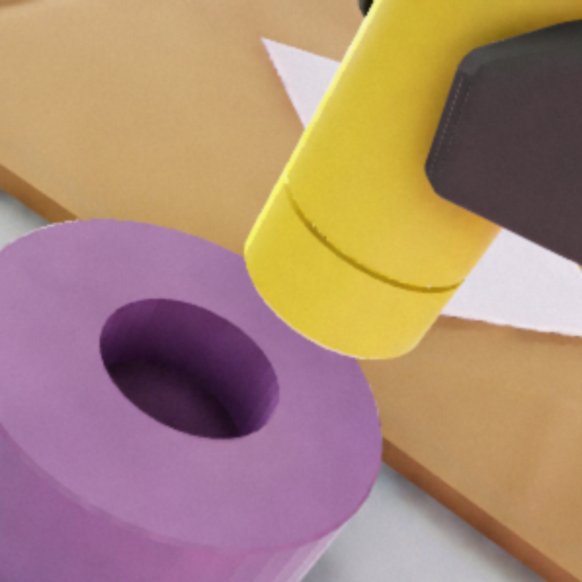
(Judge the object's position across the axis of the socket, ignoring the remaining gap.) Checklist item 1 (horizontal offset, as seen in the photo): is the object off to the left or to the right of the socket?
Right
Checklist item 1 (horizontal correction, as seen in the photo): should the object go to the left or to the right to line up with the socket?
Left
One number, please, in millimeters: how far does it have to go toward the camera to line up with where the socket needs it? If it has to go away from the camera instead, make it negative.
-2.4 mm
